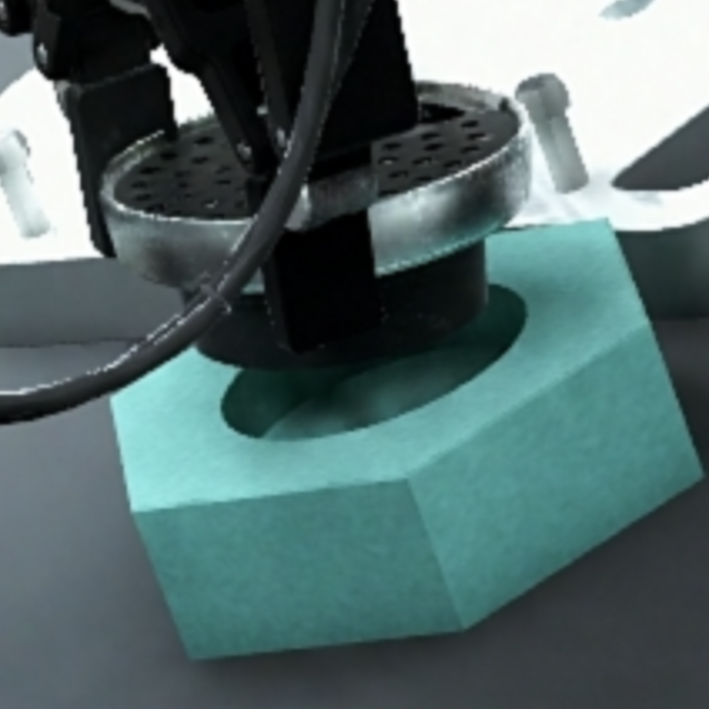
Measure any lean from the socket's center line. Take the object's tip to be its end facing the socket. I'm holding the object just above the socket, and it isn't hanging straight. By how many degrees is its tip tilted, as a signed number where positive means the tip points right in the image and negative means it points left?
-11°

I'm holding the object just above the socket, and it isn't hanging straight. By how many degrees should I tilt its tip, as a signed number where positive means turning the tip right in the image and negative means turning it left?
11°

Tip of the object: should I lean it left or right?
Right.

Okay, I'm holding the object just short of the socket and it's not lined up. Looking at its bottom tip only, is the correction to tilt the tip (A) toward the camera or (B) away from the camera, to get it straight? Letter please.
B

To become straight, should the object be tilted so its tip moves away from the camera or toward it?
It should be tilted so its tip moves away from the camera.

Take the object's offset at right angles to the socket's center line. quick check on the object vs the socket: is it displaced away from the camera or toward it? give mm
away from the camera, 7 mm

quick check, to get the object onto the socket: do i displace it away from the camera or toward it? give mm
toward the camera, 7 mm

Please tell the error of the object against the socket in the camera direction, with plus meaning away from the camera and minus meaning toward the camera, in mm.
+7 mm

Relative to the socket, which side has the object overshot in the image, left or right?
Left

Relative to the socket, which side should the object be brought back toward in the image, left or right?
Right

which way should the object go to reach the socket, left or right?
right
